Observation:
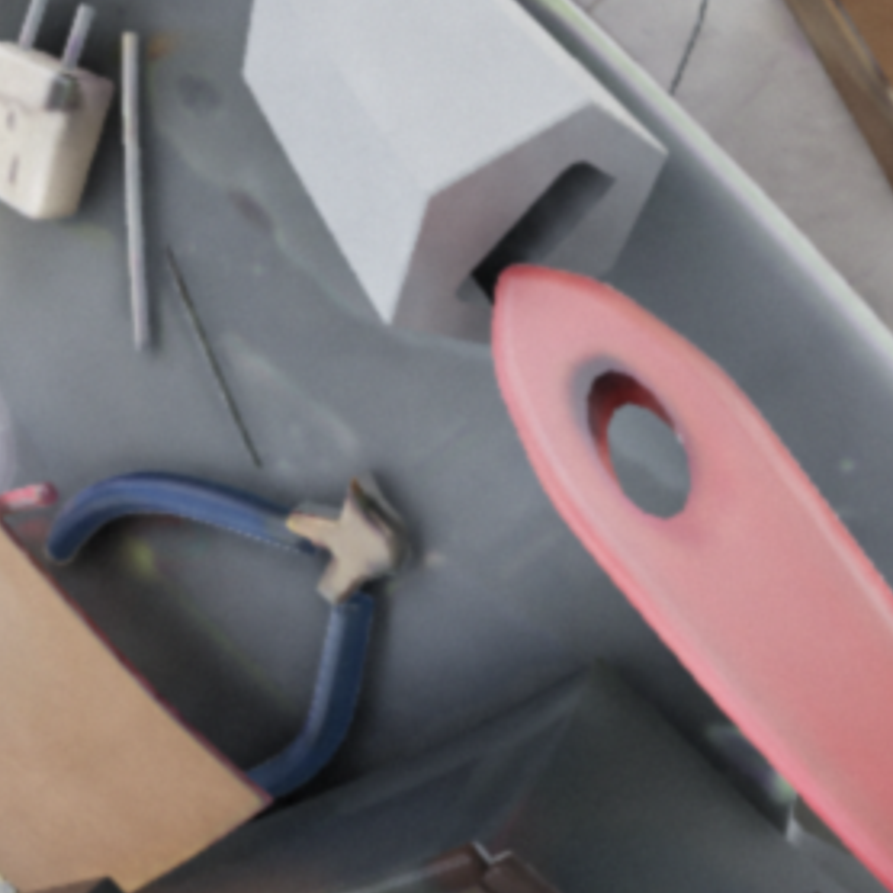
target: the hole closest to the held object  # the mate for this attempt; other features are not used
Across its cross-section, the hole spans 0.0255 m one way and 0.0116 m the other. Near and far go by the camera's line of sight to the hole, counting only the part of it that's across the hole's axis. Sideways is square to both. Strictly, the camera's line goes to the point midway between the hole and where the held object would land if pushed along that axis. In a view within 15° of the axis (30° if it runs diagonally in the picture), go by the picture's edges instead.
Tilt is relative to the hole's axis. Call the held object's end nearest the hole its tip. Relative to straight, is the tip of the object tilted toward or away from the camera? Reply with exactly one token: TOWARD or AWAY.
AWAY
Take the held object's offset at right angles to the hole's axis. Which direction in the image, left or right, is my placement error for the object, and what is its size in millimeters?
Left, 5.6 mm
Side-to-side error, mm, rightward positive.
-5.6 mm
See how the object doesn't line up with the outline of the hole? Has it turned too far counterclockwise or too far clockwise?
clockwise
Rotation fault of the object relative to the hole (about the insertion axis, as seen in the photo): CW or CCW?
CW
